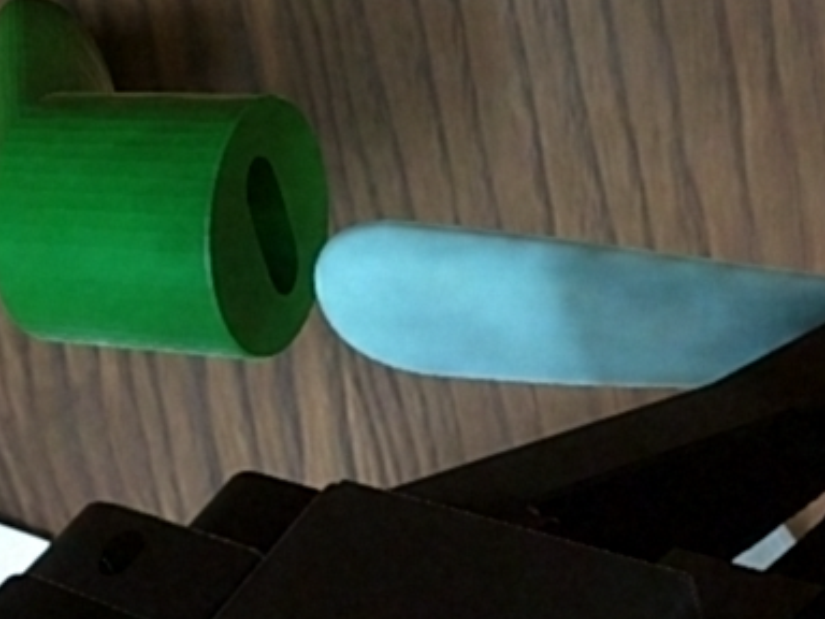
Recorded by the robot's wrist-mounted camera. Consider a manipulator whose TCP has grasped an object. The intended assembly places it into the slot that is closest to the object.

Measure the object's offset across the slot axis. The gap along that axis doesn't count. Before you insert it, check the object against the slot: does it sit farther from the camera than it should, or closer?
Closer
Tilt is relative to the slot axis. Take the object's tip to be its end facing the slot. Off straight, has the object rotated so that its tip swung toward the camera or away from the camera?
Away from the camera
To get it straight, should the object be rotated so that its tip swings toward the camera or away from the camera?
Toward the camera
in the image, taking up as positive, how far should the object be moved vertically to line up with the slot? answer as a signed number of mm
+8.1 mm
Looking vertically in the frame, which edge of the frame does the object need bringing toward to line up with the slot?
The top edge
